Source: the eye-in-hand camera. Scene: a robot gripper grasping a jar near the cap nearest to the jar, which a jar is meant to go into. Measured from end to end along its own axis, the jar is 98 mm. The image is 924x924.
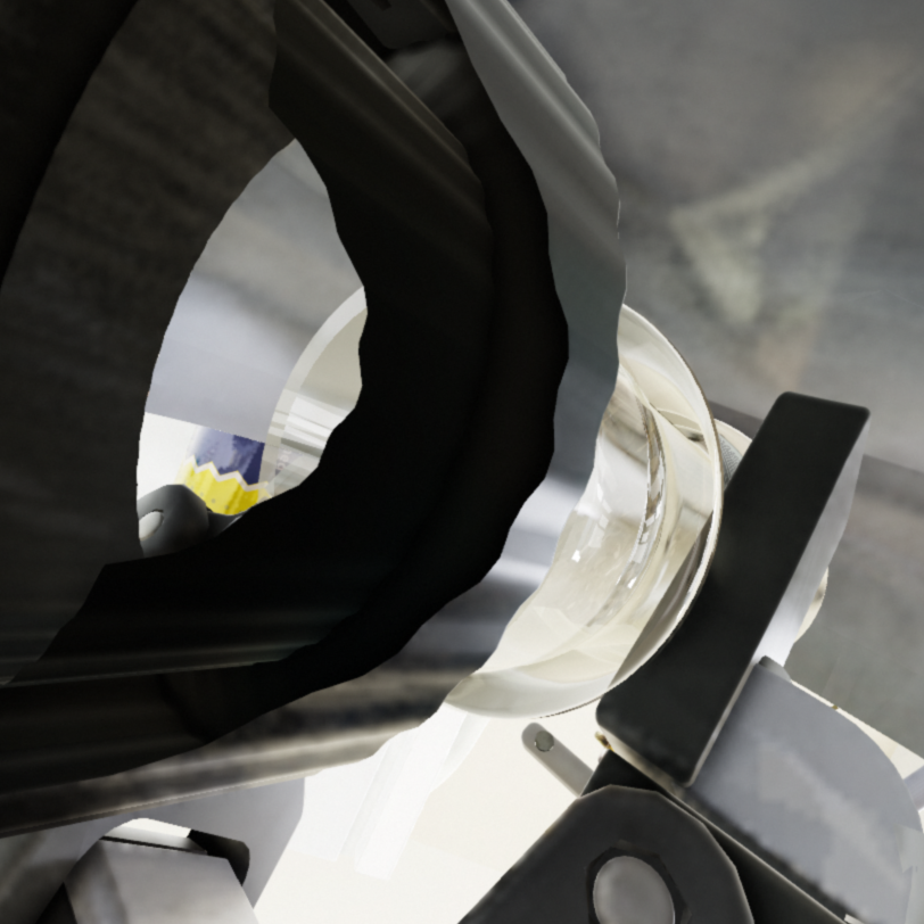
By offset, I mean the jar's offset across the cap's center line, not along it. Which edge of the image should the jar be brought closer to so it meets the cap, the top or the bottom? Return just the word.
top

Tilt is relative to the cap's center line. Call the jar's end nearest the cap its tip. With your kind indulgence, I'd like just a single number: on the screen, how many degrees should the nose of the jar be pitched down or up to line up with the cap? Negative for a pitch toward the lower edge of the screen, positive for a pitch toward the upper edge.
-2°

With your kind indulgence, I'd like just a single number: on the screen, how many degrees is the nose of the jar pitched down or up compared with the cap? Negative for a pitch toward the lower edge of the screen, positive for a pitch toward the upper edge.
+2°

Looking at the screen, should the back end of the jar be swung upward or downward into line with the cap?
upward
